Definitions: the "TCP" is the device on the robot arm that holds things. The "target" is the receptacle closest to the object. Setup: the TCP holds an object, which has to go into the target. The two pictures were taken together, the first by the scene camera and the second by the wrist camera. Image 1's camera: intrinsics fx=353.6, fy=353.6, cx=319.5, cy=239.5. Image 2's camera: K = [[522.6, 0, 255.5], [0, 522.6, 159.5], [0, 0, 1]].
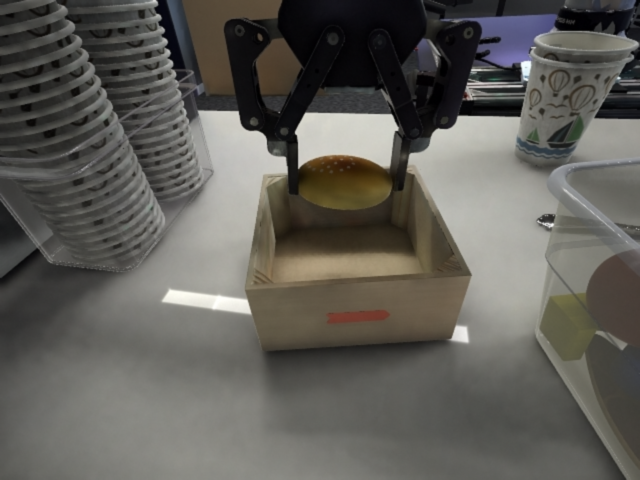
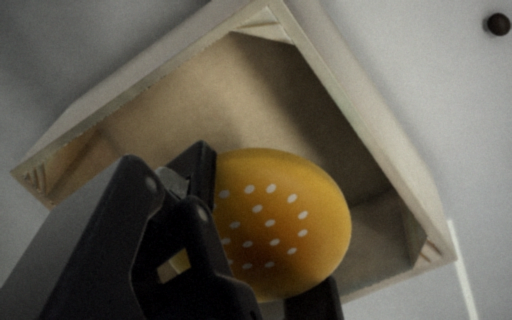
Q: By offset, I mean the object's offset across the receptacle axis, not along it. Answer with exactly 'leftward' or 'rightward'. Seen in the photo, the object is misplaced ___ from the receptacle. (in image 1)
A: leftward
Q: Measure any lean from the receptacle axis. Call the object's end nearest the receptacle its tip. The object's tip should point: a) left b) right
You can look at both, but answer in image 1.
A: b
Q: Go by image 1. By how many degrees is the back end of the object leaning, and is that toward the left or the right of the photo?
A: 4°, toward the right.
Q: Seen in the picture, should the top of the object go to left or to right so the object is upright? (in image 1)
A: left
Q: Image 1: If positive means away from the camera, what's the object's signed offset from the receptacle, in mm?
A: +15 mm
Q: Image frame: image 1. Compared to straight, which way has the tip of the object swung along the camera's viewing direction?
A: Toward the camera
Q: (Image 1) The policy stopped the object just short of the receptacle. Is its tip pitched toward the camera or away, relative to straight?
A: Its tip is pitched toward the camera.
